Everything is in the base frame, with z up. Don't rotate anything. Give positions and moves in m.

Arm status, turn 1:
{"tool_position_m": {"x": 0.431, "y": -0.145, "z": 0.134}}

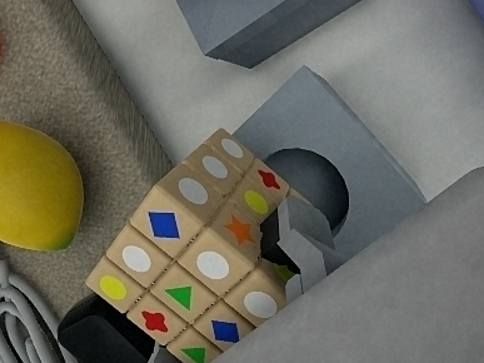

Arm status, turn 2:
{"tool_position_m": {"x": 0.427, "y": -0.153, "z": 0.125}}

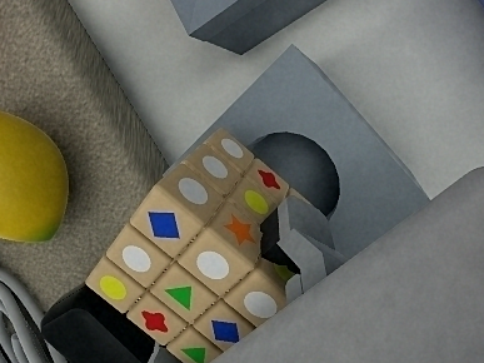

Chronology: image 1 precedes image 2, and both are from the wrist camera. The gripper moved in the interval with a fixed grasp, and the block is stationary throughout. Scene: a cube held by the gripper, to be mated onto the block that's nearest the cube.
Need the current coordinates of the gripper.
{"x": 0.427, "y": -0.153, "z": 0.125}
